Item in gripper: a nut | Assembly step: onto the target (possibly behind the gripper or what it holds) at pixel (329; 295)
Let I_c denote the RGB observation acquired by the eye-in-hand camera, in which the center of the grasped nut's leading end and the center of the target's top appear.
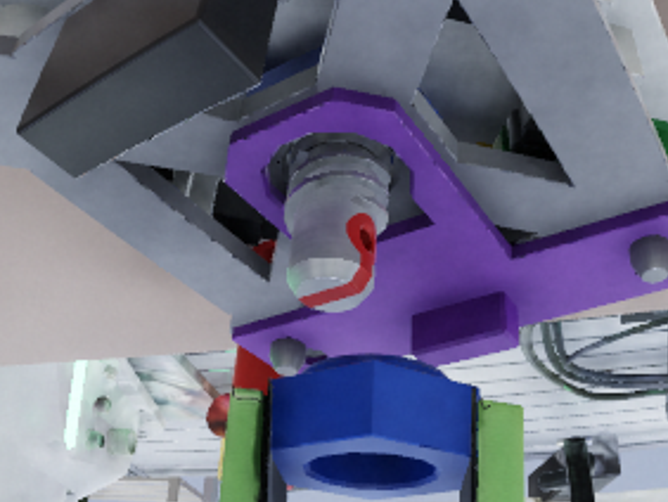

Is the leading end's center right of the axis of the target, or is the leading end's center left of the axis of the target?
right
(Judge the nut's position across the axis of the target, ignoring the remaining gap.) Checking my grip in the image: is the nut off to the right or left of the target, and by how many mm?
Right, 9.0 mm
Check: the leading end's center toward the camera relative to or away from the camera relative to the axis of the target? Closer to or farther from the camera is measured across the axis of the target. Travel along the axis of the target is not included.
away
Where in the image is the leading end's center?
(375, 383)
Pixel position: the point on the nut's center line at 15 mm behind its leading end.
(371, 467)
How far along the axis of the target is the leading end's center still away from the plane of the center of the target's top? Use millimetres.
16.0 mm
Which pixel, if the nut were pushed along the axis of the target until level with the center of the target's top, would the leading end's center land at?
(378, 304)
